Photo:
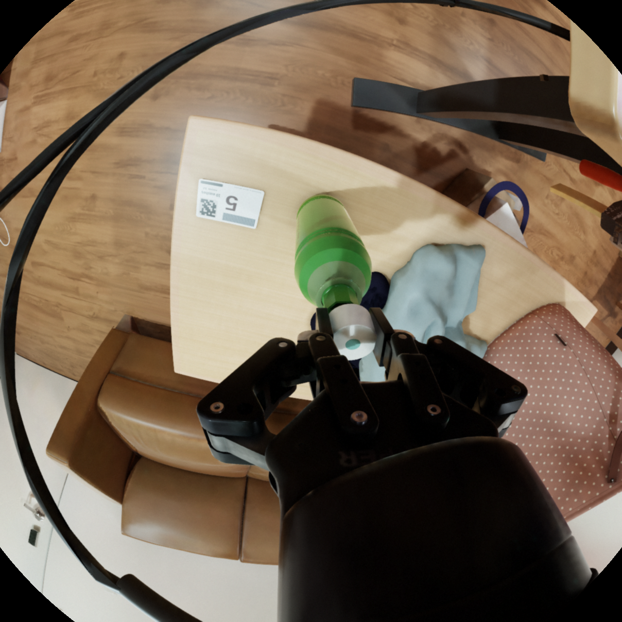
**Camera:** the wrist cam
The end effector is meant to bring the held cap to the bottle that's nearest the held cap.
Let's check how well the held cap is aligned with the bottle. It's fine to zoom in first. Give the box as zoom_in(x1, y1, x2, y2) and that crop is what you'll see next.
zoom_in(280, 280, 380, 380)
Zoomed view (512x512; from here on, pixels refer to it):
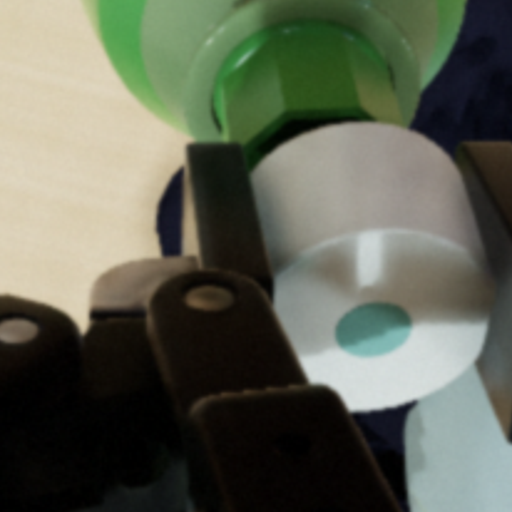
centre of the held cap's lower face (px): [349, 213]
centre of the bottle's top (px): [319, 180]
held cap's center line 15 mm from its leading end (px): [366, 296]
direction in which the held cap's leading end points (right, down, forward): [-0.04, -0.62, 0.78]
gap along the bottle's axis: 0.005 m
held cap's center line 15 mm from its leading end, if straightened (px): [366, 295]
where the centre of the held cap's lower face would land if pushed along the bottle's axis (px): [343, 185]

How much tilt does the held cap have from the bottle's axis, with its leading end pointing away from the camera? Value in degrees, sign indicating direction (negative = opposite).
-1

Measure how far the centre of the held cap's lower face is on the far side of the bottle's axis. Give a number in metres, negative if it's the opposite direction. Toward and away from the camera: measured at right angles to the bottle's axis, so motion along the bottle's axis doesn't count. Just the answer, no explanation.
0.002

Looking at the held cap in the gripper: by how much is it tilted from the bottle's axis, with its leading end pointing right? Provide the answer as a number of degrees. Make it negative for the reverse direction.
0

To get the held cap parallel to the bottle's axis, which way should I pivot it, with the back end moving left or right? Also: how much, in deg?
0°
